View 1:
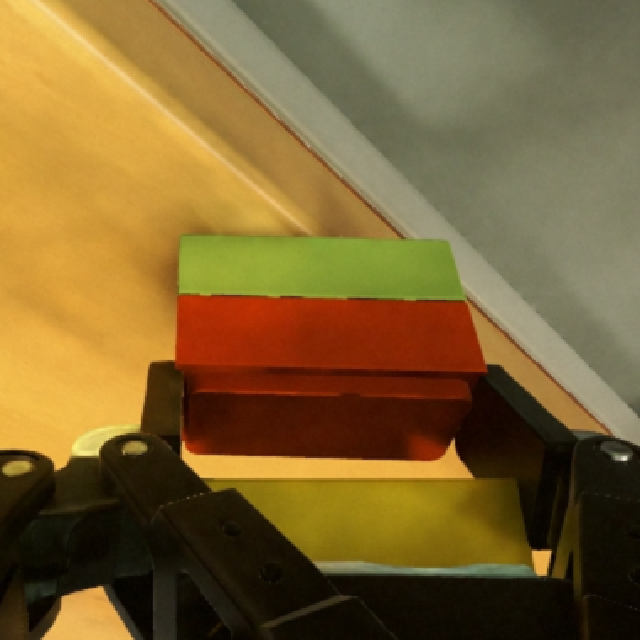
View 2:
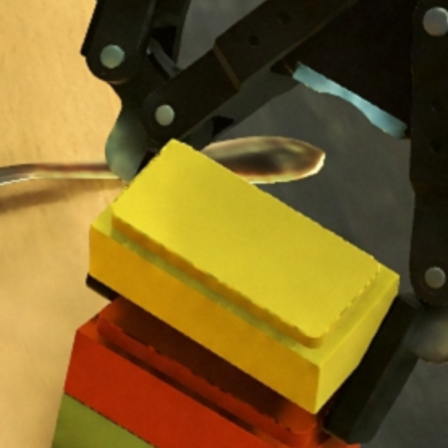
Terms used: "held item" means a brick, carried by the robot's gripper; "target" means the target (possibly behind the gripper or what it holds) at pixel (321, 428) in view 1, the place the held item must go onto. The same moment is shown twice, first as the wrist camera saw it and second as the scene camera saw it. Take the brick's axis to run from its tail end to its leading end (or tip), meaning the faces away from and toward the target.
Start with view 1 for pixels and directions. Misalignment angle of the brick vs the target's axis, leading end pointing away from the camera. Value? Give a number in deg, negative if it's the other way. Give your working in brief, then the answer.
If it were straight, the brick would be seen about 64° from end-on
It's seen about 82° from end-on
Its tail end leans 82 - 64 = 18° away from the camera, so its leading end points towards the camera
=> -18

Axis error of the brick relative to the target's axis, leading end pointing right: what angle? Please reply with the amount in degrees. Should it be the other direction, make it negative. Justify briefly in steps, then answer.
Leading end at (328, 491)
10 mm back along its center line: (332, 543)
If it were straight, that would be at (334, 539)
The difference has a component of 1.8 px left
At about 5.2 px/mm, that's 1.8 / 5.2 = 0.3 mm
Its tail end leans asin(0.3 / 10) = 2° that way, so its leading end points right
=> 2
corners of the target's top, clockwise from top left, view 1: (186, 390), (479, 398), (441, 463), (184, 455)
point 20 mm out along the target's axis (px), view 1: (331, 516)
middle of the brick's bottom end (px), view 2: (240, 299)
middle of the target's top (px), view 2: (228, 348)
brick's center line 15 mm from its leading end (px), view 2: (243, 260)
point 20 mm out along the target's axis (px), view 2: (245, 282)
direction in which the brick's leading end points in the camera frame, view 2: [-0.05, 0.57, 0.82]
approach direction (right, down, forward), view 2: [-0.19, 0.75, 0.63]
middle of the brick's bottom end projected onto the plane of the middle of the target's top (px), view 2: (228, 348)
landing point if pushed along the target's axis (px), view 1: (321, 428)
